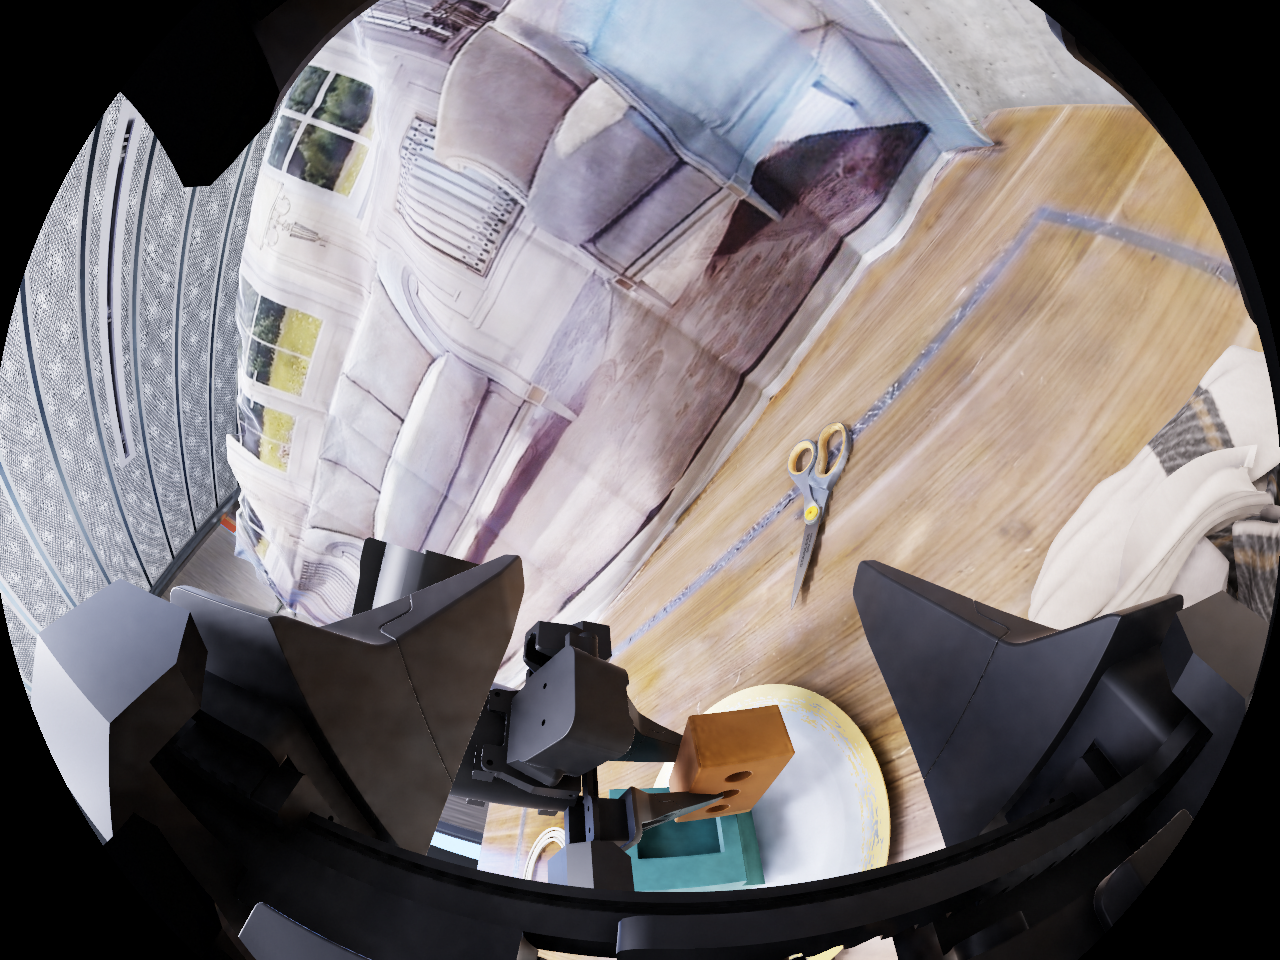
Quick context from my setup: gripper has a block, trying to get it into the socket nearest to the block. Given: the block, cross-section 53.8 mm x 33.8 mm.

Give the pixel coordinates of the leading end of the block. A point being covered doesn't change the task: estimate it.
(708, 797)

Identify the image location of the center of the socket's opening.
(679, 831)

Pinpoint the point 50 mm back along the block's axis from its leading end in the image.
(723, 770)

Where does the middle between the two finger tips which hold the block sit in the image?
(713, 772)

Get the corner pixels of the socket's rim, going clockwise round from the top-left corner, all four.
(635, 810), (717, 804), (725, 851), (637, 859)

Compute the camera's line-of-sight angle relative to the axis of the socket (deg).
16.7°

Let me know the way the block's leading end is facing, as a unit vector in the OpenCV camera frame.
[-0.07, 0.87, 0.49]

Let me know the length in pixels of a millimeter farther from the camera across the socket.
1.3

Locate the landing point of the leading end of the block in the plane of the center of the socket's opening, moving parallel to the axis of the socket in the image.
(708, 799)

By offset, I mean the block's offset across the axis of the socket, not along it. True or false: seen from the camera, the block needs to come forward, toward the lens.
True

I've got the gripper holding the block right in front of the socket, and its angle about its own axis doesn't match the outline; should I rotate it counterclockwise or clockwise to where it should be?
Rotate it 3.7° clockwise.

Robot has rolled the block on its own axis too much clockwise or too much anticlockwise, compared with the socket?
anticlockwise

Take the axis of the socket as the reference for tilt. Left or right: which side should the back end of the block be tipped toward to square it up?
Left

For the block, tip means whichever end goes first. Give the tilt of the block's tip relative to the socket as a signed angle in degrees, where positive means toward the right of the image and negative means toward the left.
-4.1°
